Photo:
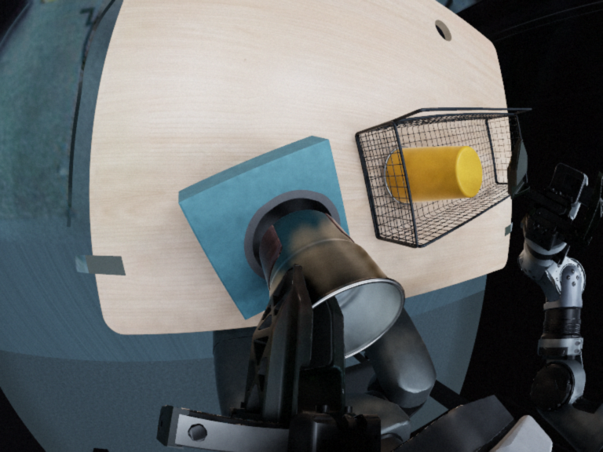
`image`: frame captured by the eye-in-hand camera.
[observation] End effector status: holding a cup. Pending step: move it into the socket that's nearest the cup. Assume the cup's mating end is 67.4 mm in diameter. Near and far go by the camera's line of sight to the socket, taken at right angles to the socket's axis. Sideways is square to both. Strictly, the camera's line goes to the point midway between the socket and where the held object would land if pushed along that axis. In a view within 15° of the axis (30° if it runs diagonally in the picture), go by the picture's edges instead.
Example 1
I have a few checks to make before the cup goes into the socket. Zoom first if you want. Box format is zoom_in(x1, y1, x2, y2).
zoom_in(210, 130, 410, 330)
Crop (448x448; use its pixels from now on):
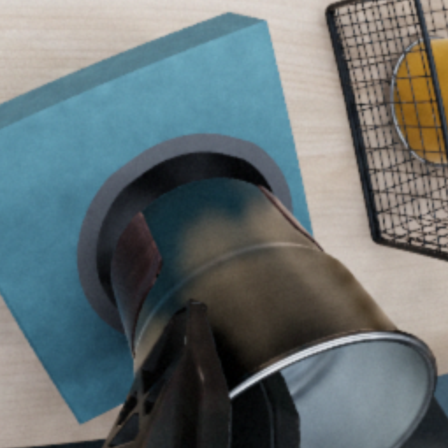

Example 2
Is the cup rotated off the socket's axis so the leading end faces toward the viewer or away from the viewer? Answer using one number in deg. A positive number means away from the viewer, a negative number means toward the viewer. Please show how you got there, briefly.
Leading end at [202, 256]
50 mm back along its center line: [258, 356]
If it were straight, that would be at [273, 334]
The difference has a component of 7.5 px away from the viewer
At about 2.34 px/mm, that's 7.5 / 2.34 = 3.2 mm
Its back end leans asin(3.2 / 50) = 4° that way, so its leading end points toward the viewer
Answer: -4

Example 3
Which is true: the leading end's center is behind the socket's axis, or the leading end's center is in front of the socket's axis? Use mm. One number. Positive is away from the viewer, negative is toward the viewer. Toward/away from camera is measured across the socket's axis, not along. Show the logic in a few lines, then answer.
Leading end at [202, 256], socket at [192, 244]
Gap along the axis ≈ 10.0 mm
Pushed straight in, it lands at [190, 244]
Its miss has a component of 1.4 px toward the viewer
Scale that way ≈ 2.25 px/mm
Offset = 1.4 / 2.25 = 0.6 mm
Answer: -0.6

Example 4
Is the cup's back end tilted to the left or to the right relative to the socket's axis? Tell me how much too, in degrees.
left, 9°

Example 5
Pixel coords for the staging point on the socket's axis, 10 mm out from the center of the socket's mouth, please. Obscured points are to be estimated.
[203, 256]

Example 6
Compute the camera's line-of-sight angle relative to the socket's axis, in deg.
36°

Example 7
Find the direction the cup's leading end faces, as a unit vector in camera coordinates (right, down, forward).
[-0.33, -0.52, 0.79]

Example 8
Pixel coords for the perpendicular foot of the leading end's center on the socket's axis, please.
[203, 256]
